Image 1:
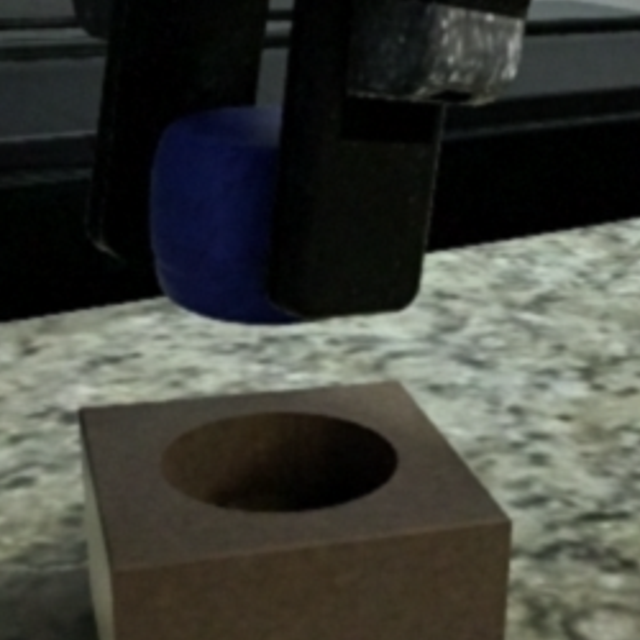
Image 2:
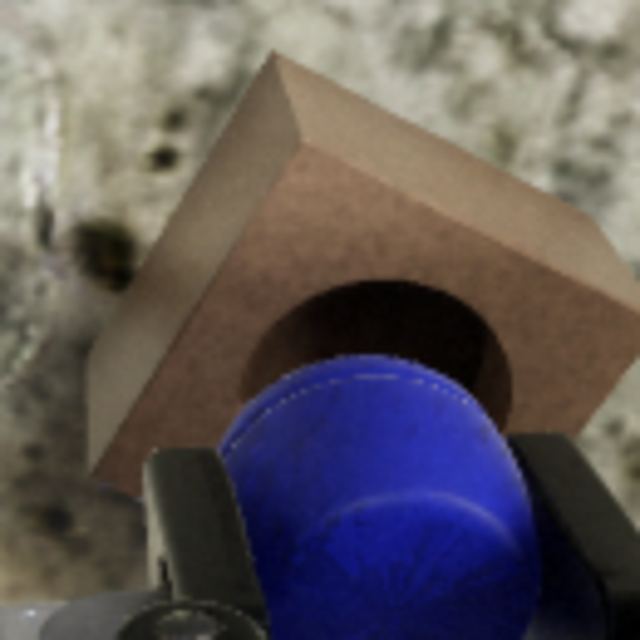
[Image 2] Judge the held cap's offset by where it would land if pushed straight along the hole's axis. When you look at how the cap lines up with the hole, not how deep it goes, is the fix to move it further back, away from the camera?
Yes

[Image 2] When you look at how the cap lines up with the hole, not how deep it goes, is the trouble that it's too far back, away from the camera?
No

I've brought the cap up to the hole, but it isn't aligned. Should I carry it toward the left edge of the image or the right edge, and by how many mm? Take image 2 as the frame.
The right edge, 4.6 mm
